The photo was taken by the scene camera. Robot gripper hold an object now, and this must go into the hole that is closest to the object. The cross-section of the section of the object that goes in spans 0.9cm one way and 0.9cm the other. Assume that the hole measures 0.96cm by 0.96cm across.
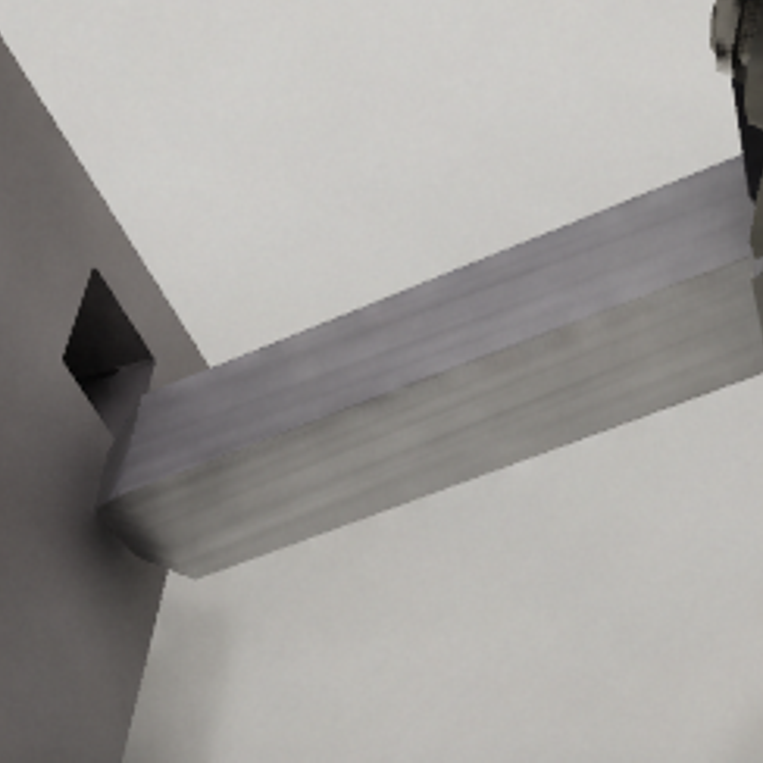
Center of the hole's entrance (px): [110, 360]

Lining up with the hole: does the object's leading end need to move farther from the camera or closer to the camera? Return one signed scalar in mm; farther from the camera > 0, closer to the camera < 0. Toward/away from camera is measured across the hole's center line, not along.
+4.0

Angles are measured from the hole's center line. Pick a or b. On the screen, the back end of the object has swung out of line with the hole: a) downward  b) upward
b

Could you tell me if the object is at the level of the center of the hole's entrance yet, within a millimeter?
Yes

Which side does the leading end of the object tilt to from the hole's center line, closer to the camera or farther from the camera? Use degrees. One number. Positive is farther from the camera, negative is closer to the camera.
+3

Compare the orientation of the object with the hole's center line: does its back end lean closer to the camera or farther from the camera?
Closer
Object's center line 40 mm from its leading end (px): [658, 298]
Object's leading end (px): [120, 505]
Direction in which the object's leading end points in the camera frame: [-0.86, 0.41, 0.31]
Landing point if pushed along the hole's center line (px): [114, 506]
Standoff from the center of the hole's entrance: 0.5 mm
